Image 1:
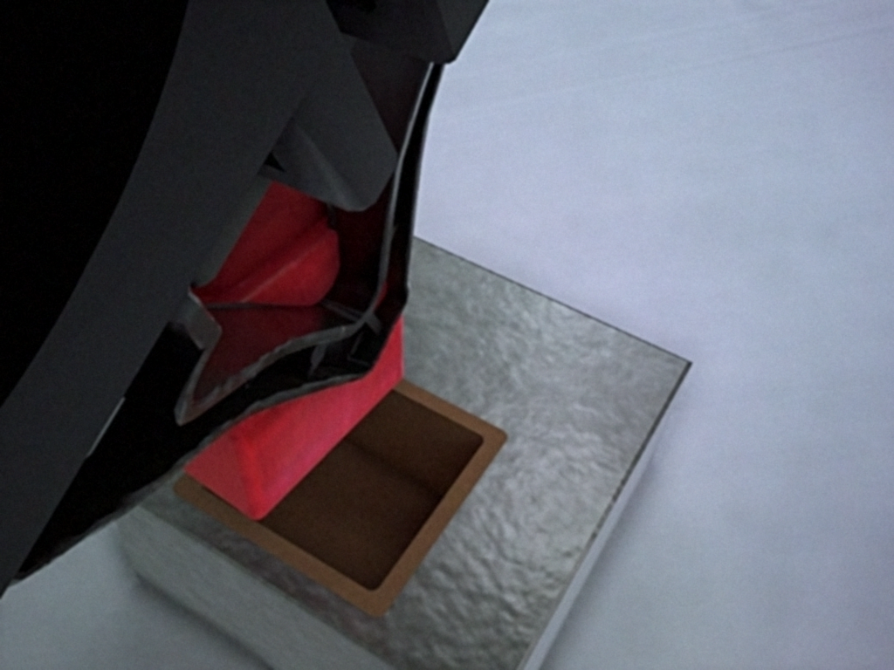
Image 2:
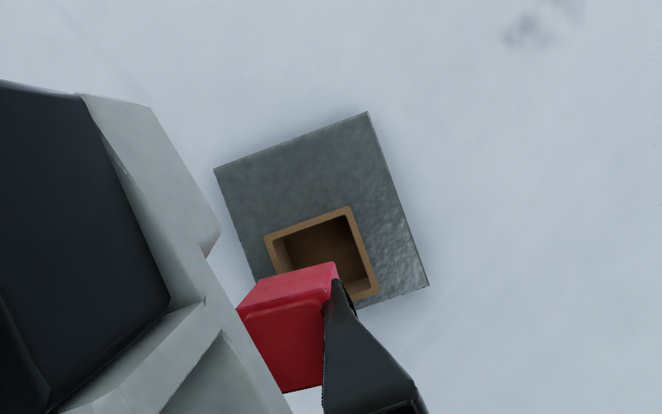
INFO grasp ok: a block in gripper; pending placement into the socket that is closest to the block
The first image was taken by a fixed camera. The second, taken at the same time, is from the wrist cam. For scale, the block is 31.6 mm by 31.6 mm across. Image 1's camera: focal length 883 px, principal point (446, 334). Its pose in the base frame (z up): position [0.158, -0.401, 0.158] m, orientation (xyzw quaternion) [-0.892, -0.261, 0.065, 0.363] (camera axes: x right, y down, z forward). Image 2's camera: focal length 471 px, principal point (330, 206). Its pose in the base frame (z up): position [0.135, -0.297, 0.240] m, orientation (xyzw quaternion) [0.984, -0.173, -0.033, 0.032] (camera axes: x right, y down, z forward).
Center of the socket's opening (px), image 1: (346, 460)
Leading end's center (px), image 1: (254, 390)
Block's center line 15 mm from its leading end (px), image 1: (239, 319)
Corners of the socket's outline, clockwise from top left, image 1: (324, 353), (486, 438), (374, 594), (196, 485)
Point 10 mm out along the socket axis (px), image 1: (346, 424)
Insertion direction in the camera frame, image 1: [-0.07, 0.68, 0.73]
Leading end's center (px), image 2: (306, 307)
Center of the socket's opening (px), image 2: (321, 264)
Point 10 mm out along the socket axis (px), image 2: (319, 268)
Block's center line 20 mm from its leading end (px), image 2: (299, 326)
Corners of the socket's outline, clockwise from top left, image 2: (271, 240), (345, 214), (372, 288), (298, 313)
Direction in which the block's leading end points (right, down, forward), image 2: [0.08, -0.11, 0.99]
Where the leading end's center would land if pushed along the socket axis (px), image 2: (312, 292)
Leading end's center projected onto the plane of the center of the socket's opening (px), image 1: (266, 481)
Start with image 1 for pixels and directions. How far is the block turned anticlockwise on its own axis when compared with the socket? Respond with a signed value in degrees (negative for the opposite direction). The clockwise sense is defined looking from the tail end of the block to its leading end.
-4.8
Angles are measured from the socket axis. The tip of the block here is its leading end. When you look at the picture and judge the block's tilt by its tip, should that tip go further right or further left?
The tip should go further left.
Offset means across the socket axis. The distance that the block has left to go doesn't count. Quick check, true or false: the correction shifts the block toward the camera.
False
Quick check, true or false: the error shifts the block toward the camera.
True
